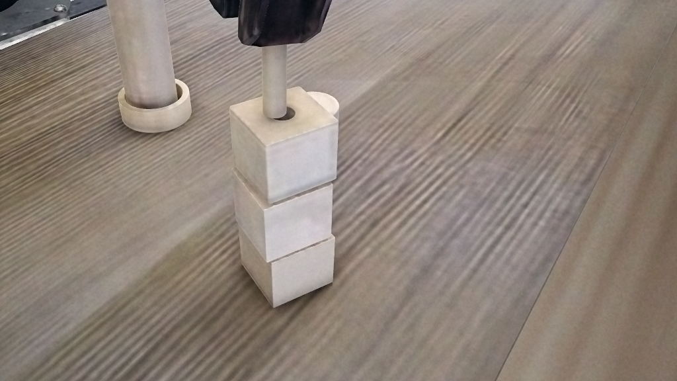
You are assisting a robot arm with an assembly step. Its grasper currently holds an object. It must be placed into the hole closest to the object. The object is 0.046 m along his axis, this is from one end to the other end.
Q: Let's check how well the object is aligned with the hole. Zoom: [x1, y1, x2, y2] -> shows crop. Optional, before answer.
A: [210, 20, 330, 140]
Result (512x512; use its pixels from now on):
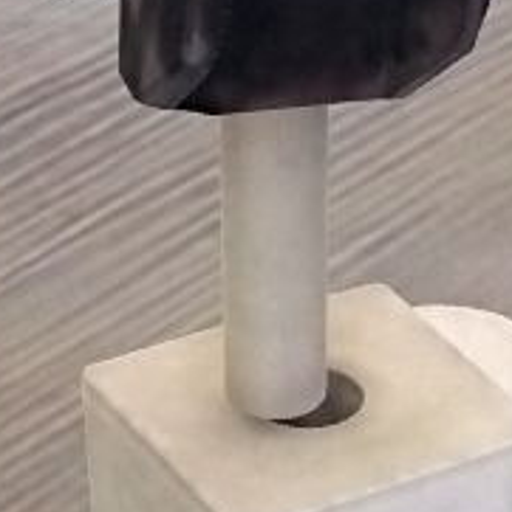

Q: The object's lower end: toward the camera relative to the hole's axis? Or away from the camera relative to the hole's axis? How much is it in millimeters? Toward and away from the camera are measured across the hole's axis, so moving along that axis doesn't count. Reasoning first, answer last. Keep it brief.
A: Bottom at (275, 394), hole at (308, 396)
Gap along the axis ≈ 0.7 mm
Pushed straight in, it lands at (275, 401)
Its miss has a component of 3.9 px toward the camera
Scale that way ≈ 6.32 px/mm
Offset = 3.9 / 6.32 = 0.6 mm
Answer: 0.6 mm toward

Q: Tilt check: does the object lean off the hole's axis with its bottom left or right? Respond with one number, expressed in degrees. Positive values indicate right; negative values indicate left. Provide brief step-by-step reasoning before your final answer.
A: Bottom at (275, 394)
20 mm back along its center line: (274, 184)
If it were straight, that would be at (268, 183)
The difference has a component of 5.7 px right
At about 12.51 px/mm, that's 5.7 / 12.51 = 0.5 mm
Its rear end leans asin(0.5 / 20) = 1° that way, so its bottom points left
Answer: -1

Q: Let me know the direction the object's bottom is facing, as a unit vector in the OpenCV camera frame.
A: [-0.06, 0.77, 0.64]

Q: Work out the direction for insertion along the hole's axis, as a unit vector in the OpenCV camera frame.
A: [-0.04, 0.77, 0.63]

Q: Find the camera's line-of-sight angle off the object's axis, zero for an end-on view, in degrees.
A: 57

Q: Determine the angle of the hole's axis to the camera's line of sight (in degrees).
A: 58

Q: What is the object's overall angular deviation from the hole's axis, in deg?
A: 1

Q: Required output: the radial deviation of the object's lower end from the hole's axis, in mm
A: 2.9
